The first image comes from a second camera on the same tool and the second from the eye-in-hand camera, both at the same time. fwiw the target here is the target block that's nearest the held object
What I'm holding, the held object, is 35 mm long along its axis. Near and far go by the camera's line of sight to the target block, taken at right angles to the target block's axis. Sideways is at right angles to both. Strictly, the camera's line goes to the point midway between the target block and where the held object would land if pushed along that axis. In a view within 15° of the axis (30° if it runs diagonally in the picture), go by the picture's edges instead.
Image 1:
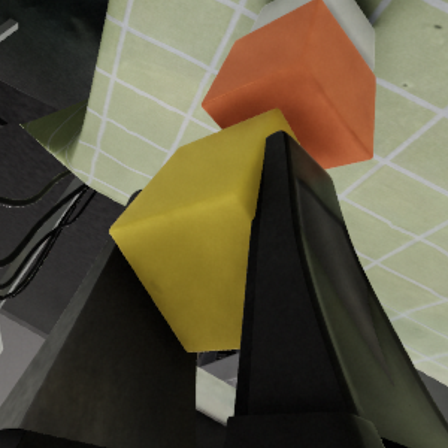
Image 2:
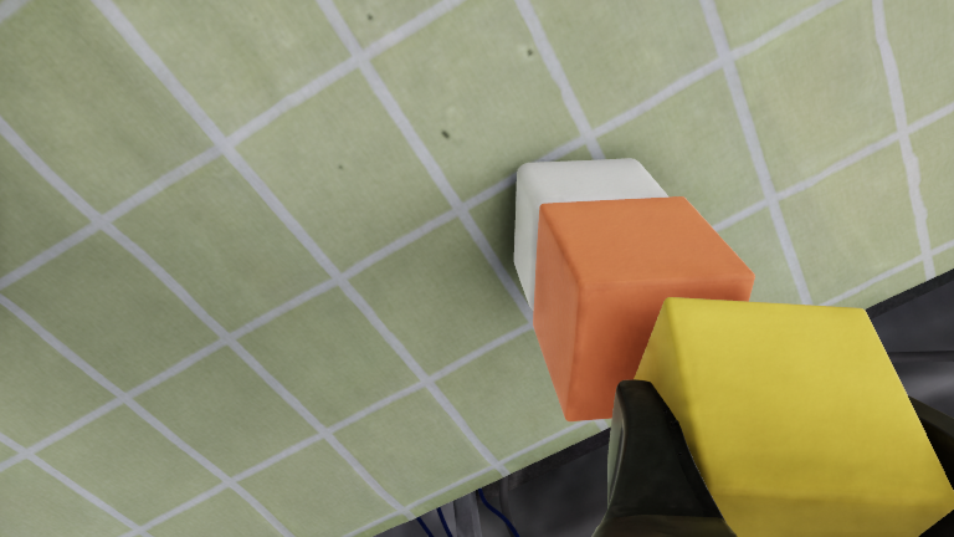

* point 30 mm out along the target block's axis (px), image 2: (722, 470)
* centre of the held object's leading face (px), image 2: (732, 359)
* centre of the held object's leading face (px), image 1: (255, 178)
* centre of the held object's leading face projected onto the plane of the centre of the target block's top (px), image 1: (263, 153)
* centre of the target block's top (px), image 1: (281, 132)
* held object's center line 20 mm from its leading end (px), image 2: (761, 457)

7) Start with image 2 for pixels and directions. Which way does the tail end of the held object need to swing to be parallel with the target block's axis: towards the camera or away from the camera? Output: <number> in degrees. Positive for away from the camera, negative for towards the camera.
-7

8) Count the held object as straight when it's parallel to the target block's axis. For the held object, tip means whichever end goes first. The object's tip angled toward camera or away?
toward
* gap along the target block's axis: 9.3 mm
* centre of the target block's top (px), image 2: (657, 354)
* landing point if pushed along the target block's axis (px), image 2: (711, 329)

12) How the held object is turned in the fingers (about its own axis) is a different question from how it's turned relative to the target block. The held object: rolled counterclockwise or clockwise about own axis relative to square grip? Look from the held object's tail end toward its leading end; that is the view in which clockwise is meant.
clockwise

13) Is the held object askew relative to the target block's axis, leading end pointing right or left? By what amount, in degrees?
15° right

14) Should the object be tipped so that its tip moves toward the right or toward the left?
Its tip should move toward the left.
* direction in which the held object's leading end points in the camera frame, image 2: [0.03, -0.72, 0.69]
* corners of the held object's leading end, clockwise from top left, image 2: (664, 293), (866, 305), (788, 412), (622, 403)
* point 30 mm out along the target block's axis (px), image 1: (254, 231)

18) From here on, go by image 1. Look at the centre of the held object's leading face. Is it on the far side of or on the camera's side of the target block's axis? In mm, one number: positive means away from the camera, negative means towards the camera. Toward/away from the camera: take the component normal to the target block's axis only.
11.2

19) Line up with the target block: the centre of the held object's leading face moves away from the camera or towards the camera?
towards
